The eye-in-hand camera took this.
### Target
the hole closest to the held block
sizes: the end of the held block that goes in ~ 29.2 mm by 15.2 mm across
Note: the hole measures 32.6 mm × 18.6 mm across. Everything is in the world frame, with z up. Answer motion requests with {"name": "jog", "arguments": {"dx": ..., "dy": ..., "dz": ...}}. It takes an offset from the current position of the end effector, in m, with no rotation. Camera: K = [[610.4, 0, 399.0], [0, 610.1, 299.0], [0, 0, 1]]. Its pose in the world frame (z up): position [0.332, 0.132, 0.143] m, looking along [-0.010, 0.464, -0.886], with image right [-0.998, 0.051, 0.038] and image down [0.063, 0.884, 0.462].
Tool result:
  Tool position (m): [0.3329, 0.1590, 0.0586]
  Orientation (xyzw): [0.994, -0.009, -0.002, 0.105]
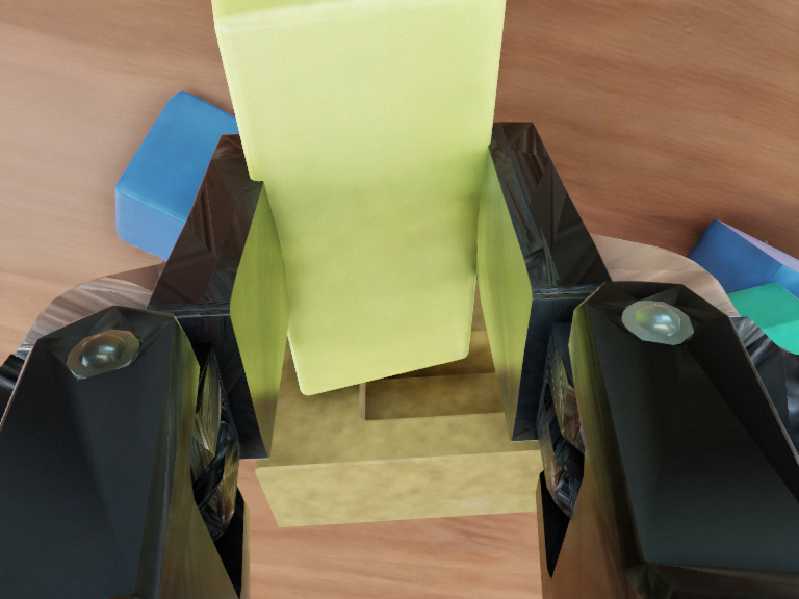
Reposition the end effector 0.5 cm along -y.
{"name": "jog", "arguments": {"dx": 0.0000, "dy": -0.0050, "dz": 0.0000}}
